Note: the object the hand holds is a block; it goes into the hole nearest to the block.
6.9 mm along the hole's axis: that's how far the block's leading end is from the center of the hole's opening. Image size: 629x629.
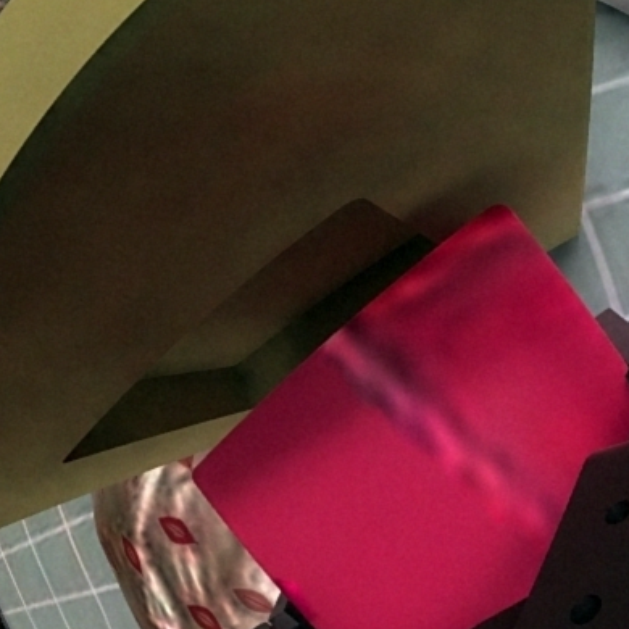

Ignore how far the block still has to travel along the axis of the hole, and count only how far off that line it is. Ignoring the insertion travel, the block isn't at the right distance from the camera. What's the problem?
It's too far from the camera.
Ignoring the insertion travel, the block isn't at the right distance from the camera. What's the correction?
Bring it closer to the camera.
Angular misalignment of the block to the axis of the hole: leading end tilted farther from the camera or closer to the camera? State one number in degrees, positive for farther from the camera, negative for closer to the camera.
-2
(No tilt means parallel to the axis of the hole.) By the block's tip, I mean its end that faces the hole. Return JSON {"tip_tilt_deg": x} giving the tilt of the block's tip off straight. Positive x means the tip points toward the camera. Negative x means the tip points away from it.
{"tip_tilt_deg": 2}
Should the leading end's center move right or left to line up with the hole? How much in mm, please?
left, 18.5 mm
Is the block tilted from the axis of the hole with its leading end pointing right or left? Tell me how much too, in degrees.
left, 8 degrees
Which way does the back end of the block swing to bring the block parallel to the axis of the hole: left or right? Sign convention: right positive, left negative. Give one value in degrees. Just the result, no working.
-8
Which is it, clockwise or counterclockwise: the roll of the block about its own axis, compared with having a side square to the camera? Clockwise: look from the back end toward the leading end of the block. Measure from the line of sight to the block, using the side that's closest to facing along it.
counterclockwise
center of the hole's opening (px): x=284, y=344
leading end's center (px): x=381, y=333
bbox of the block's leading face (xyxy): [183, 195, 522, 475]
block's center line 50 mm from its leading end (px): x=520, y=515
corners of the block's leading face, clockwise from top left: x=183, y=475, x=500, y=195, x=522, y=245, x=328, y=399
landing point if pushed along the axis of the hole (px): x=365, y=306
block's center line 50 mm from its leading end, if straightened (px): x=496, y=534
